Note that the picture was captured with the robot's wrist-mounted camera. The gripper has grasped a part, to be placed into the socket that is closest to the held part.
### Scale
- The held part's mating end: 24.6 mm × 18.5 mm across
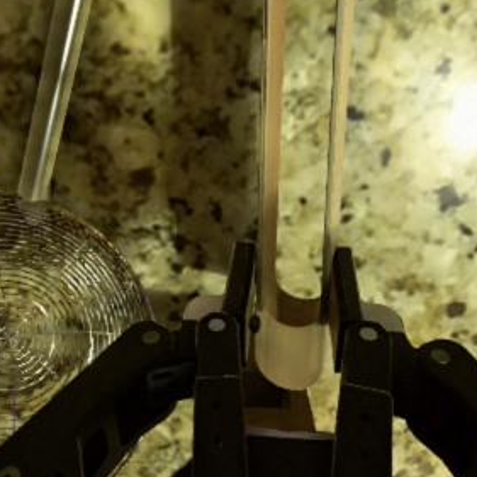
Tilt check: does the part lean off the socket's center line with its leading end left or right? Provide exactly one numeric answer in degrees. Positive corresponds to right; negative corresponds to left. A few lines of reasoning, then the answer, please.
Leading end at (292, 373)
50 mm back along its center line: (298, 251)
If it were straight, that would be at (307, 253)
The difference has a component of 9.5 px left
At about 2.99 px/mm, that's 9.5 / 2.99 = 3.2 mm
Its back end leans asin(3.2 / 50) = 4° that way, so its leading end points right
Answer: +4

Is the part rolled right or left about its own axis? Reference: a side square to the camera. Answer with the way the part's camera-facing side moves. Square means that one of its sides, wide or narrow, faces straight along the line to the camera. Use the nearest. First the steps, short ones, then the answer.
Across its leading end, its midline runs from (277, 369) to (308, 376)
Square to the camera, that would run from (276, 371) to (308, 374)
So it's rolled about 11° left
Answer: Left

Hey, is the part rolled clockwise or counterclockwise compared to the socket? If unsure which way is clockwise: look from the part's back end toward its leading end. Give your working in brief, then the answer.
Across its leading end, its midline runs from (277, 369) to (308, 376)
Matched to the socket, that would run from (276, 373) to (308, 372)
So it's rolled about 20° clockwise
Answer: Clockwise

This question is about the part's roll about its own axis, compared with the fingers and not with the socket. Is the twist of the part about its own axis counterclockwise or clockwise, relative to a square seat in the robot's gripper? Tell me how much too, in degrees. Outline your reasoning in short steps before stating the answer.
Across its leading end, its midline runs from (277, 369) to (308, 376)
Square in the fingers, that would run from (276, 371) to (308, 374)
So it's rolled about 12° clockwise
Answer: Clockwise, 12 deg

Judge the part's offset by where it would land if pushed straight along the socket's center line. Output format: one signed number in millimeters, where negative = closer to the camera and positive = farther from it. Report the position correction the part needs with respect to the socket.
3.9

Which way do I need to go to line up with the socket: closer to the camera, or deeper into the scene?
Deeper into the scene.

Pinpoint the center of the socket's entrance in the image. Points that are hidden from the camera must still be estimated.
(255, 389)

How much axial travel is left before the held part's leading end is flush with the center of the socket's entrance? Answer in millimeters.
13.3 mm

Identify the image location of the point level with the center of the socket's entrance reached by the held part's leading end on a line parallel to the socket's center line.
(289, 401)
